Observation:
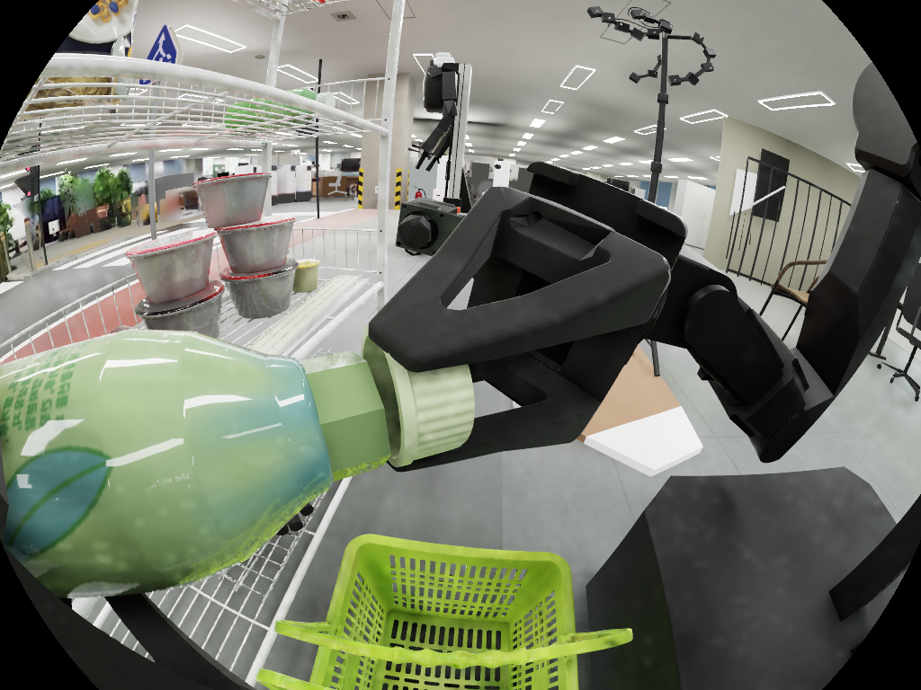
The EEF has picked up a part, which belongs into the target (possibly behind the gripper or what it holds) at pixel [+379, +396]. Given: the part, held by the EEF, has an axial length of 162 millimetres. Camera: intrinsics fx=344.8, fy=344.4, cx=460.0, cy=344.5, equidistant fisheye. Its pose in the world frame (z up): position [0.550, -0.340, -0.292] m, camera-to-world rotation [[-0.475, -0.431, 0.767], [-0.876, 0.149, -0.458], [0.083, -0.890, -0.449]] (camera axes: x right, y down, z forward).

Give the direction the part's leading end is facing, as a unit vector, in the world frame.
[0.08, -1.00, 0.00]
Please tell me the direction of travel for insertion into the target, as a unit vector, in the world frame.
[0.00, -1.00, 0.00]
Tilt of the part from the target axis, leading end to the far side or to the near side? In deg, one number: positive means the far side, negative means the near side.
3.6
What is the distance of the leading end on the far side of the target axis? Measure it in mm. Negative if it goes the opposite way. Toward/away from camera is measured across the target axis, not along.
1.2
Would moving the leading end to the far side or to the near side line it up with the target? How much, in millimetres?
1.2 mm to the near side
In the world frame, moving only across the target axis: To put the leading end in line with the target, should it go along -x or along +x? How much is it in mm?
0.3 mm +x
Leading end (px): (367, 409)
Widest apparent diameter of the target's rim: 127 px
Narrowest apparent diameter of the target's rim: 28 px
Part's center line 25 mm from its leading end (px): (258, 436)
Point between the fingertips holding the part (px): (21, 445)
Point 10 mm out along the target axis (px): (336, 405)
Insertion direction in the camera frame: [0.88, -0.15, 0.46]
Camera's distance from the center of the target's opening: 7.7 cm
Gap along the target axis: 3.2 mm
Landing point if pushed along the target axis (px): (380, 406)
